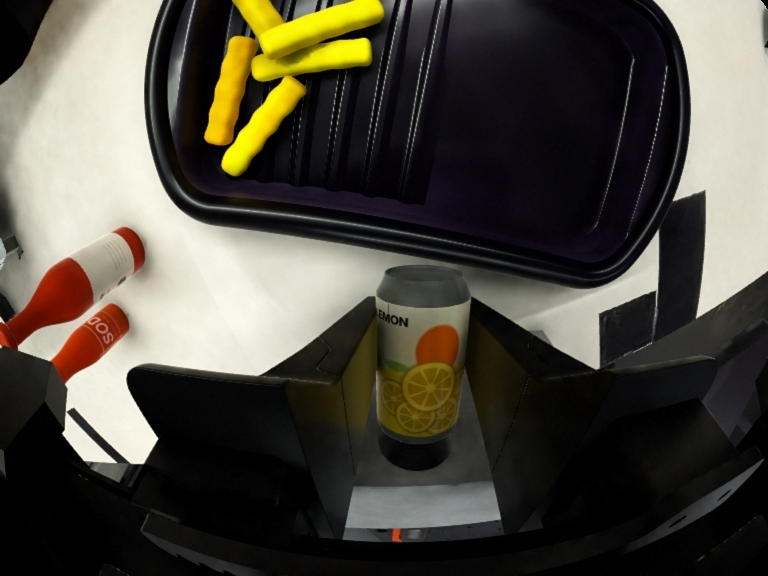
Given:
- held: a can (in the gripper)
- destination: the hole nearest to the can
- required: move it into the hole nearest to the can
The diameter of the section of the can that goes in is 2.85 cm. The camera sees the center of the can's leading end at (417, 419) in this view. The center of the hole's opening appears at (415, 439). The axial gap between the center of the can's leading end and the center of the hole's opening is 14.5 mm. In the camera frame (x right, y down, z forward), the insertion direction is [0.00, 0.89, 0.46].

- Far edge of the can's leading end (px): (419, 398)
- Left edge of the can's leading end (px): (377, 416)
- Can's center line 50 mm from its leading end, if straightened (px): (429, 295)
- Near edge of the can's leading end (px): (413, 445)
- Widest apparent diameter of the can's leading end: 79 px
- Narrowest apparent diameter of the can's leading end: 48 px
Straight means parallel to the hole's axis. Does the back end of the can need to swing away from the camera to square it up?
No
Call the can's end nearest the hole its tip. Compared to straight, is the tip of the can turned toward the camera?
Yes
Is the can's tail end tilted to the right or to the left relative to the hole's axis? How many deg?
Left, 2°
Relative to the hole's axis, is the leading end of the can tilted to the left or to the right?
Right
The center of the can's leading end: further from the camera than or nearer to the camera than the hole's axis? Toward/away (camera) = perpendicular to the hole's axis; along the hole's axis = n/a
Nearer
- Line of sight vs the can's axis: 52°
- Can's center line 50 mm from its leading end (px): (423, 281)
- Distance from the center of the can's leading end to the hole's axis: 0.19 cm
